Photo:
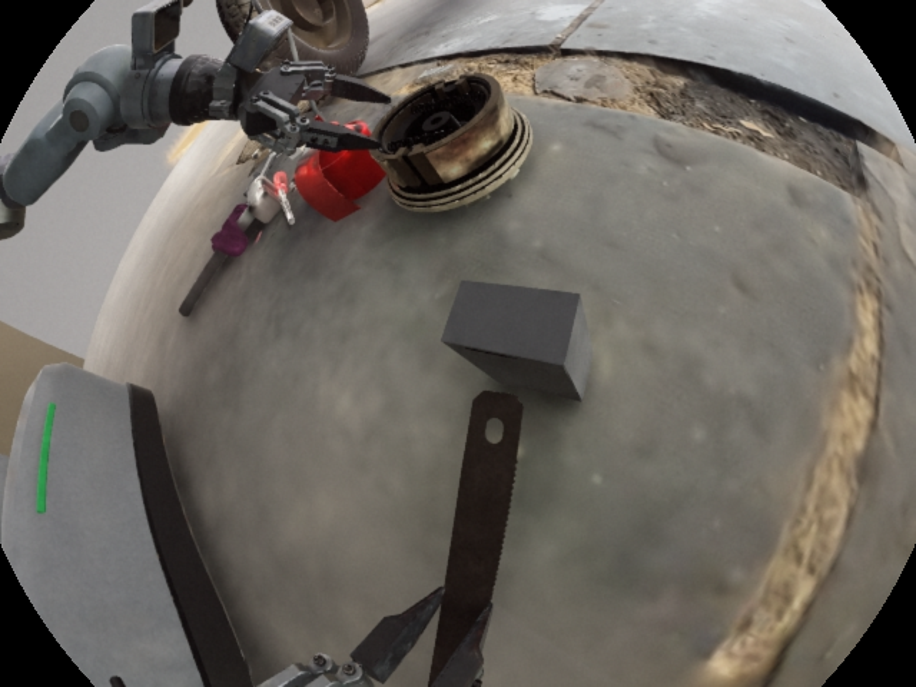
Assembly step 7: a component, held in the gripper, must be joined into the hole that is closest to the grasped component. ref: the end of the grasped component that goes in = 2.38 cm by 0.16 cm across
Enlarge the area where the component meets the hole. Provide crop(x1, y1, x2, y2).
crop(340, 310, 630, 600)
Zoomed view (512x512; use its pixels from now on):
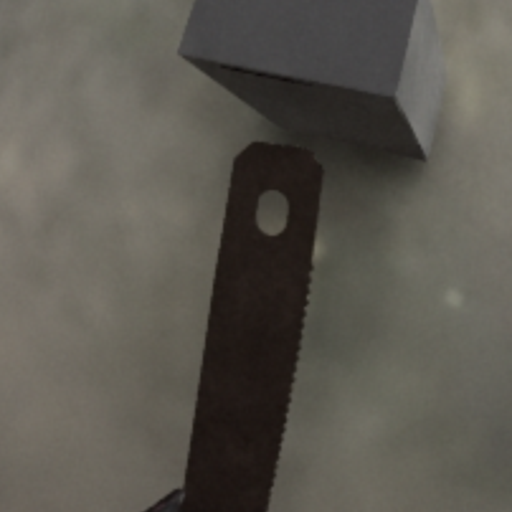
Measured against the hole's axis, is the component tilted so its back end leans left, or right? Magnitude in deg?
right, 10°
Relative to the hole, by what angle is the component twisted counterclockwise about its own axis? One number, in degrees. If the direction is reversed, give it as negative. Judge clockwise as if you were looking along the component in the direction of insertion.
-4
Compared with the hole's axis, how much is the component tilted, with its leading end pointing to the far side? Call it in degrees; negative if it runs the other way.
-8
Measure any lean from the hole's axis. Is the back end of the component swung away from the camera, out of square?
Yes
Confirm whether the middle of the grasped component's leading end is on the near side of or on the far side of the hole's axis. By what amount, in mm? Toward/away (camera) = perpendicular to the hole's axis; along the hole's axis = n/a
Can't tell exactly from this view: somewhere between 2.0 mm to the far side and 14.0 mm to the far side. I'd look again from closer, or from another side.
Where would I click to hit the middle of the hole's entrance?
(263, 75)
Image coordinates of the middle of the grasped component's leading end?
(281, 144)
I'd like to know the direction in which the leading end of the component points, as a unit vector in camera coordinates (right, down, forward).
[0.13, -0.99, 0.10]
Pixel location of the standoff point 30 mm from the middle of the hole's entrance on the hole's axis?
(225, 196)
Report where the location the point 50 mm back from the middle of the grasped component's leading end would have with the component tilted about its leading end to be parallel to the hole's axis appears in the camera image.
(218, 338)
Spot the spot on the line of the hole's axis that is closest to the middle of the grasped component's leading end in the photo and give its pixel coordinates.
(246, 130)
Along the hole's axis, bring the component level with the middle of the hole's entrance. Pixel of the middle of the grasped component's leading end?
(297, 91)
